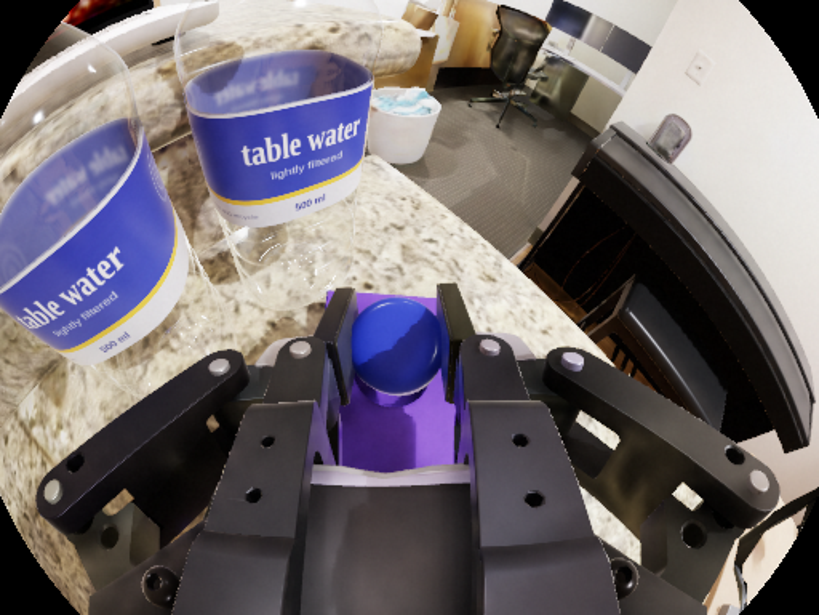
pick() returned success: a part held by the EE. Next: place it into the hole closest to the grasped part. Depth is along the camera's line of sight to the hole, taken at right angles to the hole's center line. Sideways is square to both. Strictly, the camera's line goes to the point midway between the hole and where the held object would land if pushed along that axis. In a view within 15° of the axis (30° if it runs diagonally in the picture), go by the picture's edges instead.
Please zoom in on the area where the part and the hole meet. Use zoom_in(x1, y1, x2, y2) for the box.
zoom_in(300, 310, 460, 470)
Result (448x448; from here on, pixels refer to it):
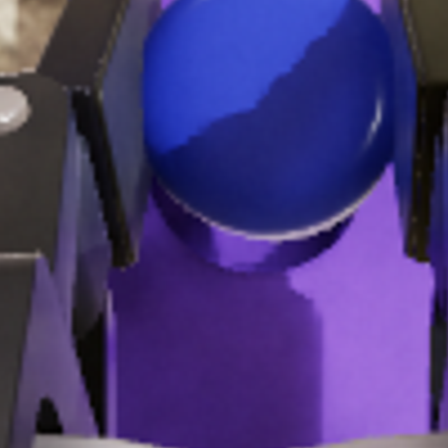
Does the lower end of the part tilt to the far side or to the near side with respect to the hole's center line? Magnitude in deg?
far side, 16.3 deg
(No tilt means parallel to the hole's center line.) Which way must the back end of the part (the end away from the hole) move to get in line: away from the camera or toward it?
Away from the camera
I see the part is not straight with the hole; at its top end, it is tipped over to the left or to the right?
It is tipped to the left.
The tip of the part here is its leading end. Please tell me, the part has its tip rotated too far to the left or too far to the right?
Too far to the right.
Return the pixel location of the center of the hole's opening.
(257, 163)
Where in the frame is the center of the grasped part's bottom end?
(274, 117)
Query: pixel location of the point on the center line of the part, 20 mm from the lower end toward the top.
(265, 87)
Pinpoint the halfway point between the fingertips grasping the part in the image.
(269, 8)
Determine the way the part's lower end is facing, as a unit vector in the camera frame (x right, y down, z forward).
[0.01, 0.30, 0.96]
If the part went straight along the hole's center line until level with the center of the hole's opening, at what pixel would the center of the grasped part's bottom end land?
(253, 164)
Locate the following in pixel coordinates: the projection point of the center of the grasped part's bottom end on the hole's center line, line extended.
(278, 116)
